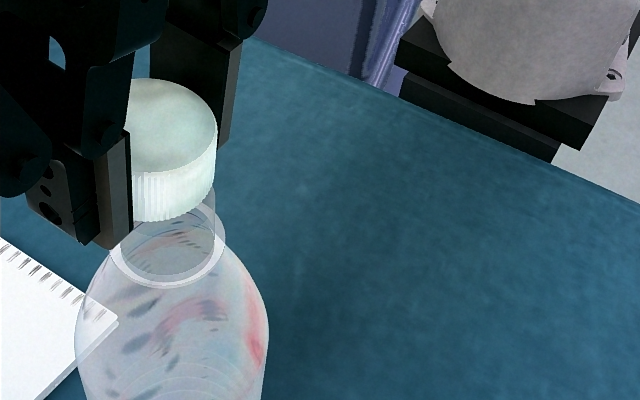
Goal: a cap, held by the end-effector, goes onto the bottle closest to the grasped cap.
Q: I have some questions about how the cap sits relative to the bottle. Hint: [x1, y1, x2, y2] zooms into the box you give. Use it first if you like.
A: [40, 100, 290, 350]
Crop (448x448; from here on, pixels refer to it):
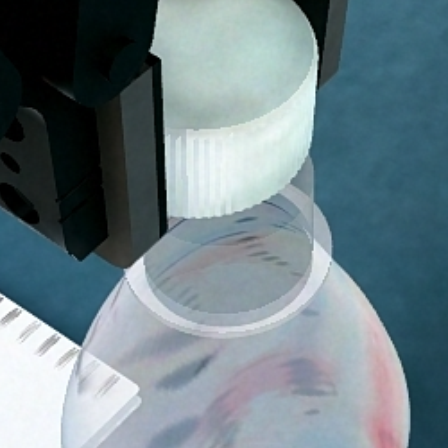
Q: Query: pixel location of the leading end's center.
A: [195, 127]
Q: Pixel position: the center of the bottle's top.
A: [228, 245]
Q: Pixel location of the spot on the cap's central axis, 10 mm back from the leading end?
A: [195, 79]
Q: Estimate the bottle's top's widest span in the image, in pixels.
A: 208
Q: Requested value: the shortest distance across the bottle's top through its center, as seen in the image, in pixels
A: 161
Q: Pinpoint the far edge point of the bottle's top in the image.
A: [221, 167]
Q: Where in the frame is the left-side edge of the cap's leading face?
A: [73, 131]
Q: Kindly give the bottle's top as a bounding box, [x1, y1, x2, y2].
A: [122, 168, 330, 329]
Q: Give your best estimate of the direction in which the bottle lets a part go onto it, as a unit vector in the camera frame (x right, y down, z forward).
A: [-0.13, 0.65, 0.75]
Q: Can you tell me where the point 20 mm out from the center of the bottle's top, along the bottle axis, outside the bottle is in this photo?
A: [222, 159]
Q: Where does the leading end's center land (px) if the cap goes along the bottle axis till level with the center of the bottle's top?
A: [204, 232]
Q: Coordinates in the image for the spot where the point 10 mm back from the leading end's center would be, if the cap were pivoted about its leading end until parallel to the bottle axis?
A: [190, 77]
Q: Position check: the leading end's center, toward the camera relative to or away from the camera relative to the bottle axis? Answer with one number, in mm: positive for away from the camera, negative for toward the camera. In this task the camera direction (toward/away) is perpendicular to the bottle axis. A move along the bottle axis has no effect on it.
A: 3
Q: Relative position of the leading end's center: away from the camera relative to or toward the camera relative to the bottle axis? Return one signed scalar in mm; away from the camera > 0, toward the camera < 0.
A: 3
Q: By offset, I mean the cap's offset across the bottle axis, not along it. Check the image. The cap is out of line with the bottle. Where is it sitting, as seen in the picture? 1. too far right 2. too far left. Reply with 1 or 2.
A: 2
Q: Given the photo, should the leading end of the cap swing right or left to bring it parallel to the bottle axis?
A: right
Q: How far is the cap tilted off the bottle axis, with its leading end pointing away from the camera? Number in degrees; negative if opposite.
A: 3
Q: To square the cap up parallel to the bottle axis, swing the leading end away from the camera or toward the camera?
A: toward
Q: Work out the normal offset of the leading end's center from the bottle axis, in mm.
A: 5
